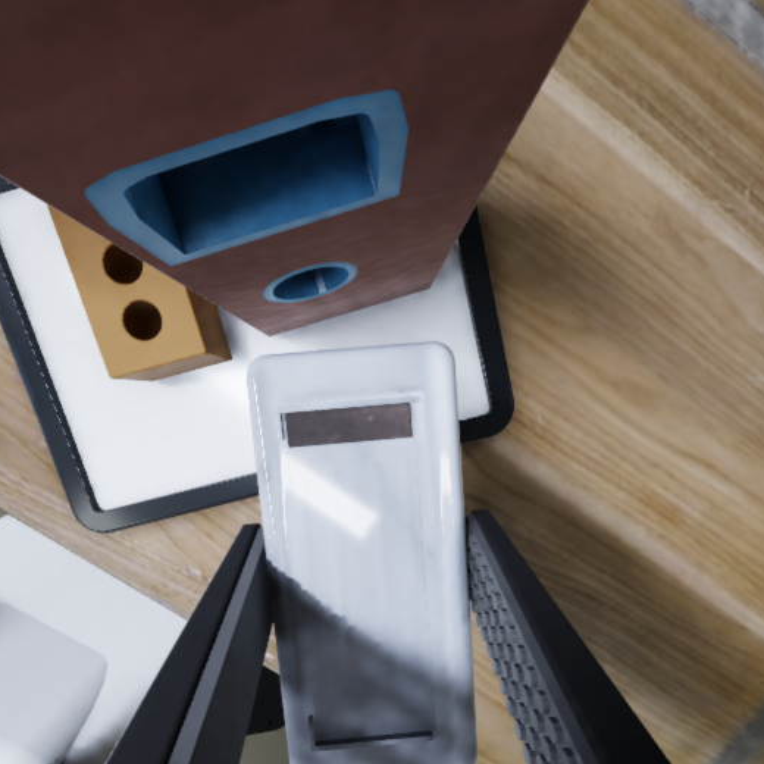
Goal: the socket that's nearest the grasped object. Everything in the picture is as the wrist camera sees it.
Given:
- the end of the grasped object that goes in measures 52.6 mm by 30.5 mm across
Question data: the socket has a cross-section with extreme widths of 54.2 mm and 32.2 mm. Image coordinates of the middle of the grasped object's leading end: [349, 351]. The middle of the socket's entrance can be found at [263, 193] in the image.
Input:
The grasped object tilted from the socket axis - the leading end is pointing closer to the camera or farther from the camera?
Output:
farther

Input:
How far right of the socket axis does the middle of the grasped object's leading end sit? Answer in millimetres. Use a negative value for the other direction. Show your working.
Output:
Leading end at [349, 351], socket at [263, 193]
Gap along the axis ≈ 37.5 mm
Pushed straight in, it lands at [306, 200]
Its miss has a component of 39.1 px right
Scale that way ≈ 4.23 px/mm
Offset = 39.1 / 4.23 = 9.2 mm
Answer: 9.2

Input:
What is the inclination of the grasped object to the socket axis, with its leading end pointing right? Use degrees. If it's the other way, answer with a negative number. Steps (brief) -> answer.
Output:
Leading end at [349, 351]
50 mm back along its center line: [366, 536]
If it were straight, that would be at [400, 527]
The difference has a component of 34.7 px left
At about 3.59 px/mm, that's 34.7 / 3.59 = 9.7 mm
Its back end leans asin(9.7 / 50) = 11° that way, so its leading end points right
Answer: 11

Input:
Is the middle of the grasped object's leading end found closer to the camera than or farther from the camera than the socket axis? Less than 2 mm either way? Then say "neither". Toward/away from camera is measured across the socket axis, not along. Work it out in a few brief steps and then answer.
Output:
Leading end at [349, 351], socket at [263, 193]
Gap along the axis ≈ 37.5 mm
Pushed straight in, it lands at [306, 200]
Its miss has a component of 18.2 px farther from the camera
Scale that way ≈ 2.38 px/mm
Offset = 18.2 / 2.38 = 7.6 mm
Answer: farther

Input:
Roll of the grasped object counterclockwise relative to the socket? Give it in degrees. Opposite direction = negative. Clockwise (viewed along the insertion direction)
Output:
-1

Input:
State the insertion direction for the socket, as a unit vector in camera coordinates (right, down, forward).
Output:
[-0.28, -0.95, -0.15]

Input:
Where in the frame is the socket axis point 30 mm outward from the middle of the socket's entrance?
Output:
[303, 326]

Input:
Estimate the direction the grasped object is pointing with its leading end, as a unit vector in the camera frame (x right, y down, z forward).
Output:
[-0.09, -0.99, -0.10]

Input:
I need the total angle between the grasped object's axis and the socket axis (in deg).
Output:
12°

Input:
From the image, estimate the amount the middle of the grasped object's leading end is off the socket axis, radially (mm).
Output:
12.0 mm
